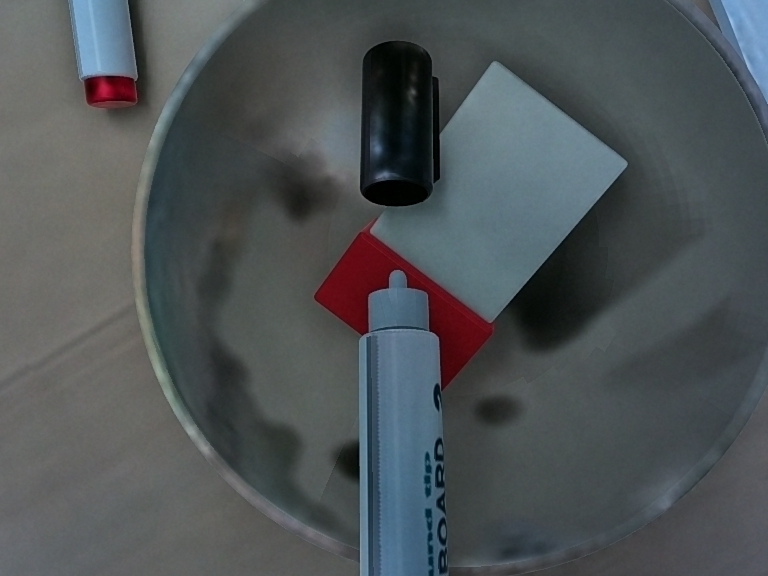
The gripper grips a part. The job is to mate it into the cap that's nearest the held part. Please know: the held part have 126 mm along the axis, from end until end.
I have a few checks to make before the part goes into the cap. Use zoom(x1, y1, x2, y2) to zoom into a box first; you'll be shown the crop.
zoom(130, 50, 580, 500)
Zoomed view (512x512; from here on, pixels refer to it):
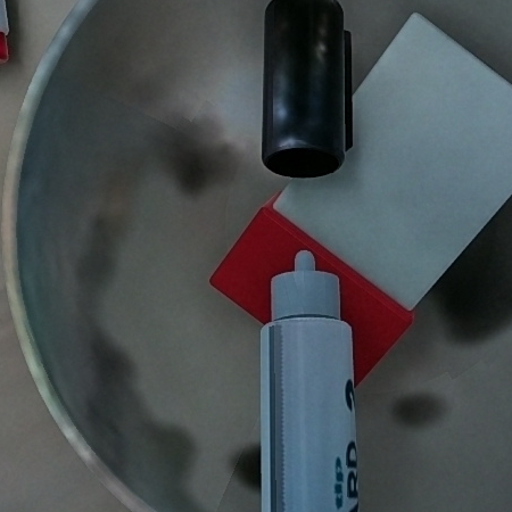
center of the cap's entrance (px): [303, 164]
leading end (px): [304, 250]
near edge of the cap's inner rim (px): [303, 148]
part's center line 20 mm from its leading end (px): [307, 367]
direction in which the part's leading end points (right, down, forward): [-0.02, -0.96, 0.29]
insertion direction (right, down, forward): [0.01, -0.96, 0.27]
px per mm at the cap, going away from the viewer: 2.3
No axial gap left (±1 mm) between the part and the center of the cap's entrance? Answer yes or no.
no
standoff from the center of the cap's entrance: 16.6 mm
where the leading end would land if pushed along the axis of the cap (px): [304, 159]
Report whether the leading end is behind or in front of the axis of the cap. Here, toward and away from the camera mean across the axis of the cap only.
in front
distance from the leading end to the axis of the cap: 1.8 mm
